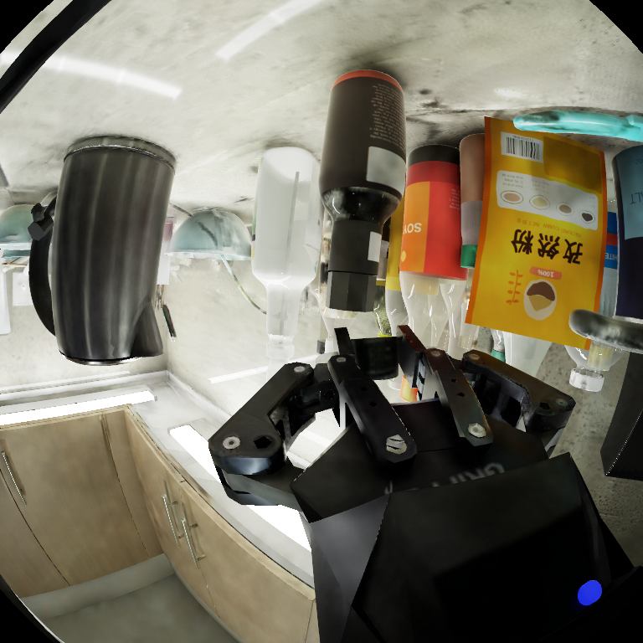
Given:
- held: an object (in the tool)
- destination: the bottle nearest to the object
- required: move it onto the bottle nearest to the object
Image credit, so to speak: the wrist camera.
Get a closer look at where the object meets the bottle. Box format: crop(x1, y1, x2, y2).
crop(300, 270, 450, 420)
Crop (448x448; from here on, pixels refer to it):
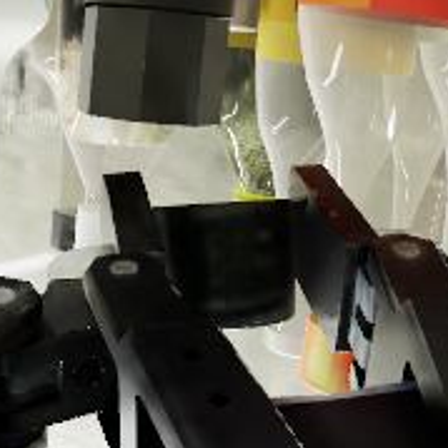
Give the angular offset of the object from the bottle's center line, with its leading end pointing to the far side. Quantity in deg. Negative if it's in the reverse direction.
11
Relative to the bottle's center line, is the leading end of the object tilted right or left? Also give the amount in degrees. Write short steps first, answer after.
Leading end at (210, 203)
20 mm back along its center line: (215, 301)
If it were straight, that would be at (199, 297)
The difference has a component of 16.2 px right
At about 4.84 px/mm, that's 16.2 / 4.84 = 3.3 mm
Its back end leans asin(3.3 / 20) = 9° that way, so its leading end points left
=> Left, 9°
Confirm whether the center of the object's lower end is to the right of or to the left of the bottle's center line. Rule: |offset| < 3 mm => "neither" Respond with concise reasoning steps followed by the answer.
Leading end at (210, 203), bottle at (147, 117)
Gap along the axis ≈ 16.6 mm
Pushed straight on, it lands at (219, 123)
Its miss has a component of 72.1 px right
Scale that way ≈ 5.01 px/mm
Offset = 72.1 / 5.01 = 14.4 mm
=> Right
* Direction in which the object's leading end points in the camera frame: [-0.06, -1.00, 0.08]
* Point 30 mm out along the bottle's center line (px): (132, 262)
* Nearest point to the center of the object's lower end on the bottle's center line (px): (139, 198)
